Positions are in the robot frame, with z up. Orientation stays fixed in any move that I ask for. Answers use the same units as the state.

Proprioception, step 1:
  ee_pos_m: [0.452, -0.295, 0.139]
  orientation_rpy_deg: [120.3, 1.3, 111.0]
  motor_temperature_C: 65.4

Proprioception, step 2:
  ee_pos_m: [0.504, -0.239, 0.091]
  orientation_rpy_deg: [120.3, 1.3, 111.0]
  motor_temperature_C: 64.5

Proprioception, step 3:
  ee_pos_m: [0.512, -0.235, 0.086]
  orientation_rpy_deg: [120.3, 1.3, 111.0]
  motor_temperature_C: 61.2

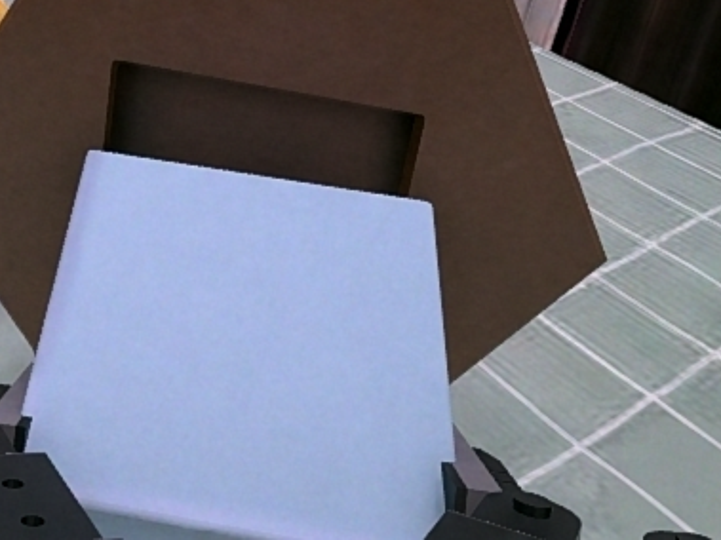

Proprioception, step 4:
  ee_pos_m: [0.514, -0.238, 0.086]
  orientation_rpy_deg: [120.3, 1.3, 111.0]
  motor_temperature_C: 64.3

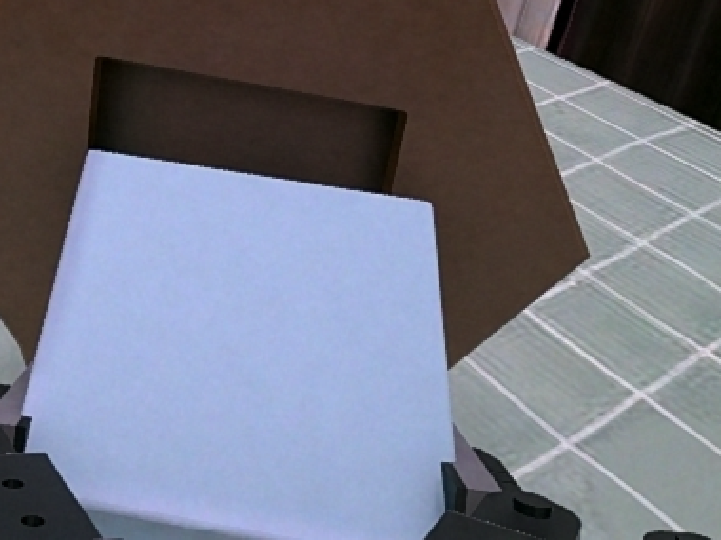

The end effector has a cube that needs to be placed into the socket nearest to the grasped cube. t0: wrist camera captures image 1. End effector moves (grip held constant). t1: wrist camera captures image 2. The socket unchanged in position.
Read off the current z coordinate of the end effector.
0.086
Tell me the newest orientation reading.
[120.3, 1.3, 111.0]
